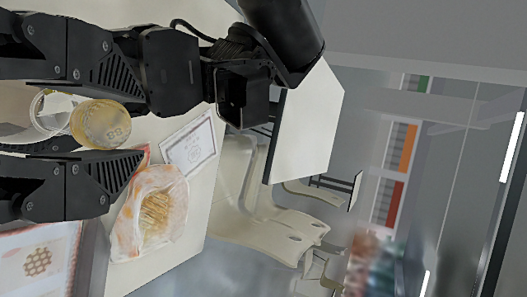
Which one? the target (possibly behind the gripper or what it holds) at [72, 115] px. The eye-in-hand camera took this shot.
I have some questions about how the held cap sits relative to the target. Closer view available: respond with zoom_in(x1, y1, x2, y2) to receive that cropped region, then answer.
zoom_in(20, 60, 150, 190)
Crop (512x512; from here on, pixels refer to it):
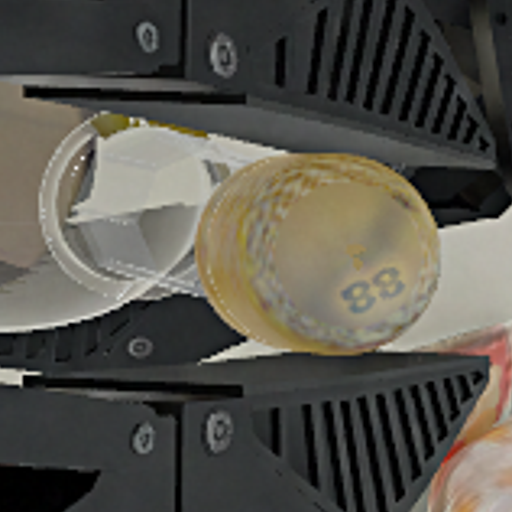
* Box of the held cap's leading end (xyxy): [193, 154, 395, 350]
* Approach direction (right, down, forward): [-0.91, -0.19, 0.36]
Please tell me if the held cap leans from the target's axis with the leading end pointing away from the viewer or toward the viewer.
Away
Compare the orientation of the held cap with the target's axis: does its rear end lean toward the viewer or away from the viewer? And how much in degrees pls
Toward, 17°
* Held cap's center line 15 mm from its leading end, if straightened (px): (371, 268)
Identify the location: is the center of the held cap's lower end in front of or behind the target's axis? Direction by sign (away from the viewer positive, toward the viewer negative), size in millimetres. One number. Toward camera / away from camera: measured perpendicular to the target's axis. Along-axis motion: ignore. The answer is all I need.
3.4
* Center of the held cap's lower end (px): (300, 252)
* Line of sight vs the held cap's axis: 24°
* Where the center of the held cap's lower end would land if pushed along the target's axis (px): (223, 235)
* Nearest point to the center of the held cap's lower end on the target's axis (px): (285, 237)
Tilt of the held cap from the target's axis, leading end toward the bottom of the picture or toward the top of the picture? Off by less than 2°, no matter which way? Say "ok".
Down
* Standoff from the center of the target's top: 17.5 mm
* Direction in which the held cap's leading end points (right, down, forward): [-0.78, -0.07, 0.62]
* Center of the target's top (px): (206, 220)
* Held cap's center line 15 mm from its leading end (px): (345, 255)
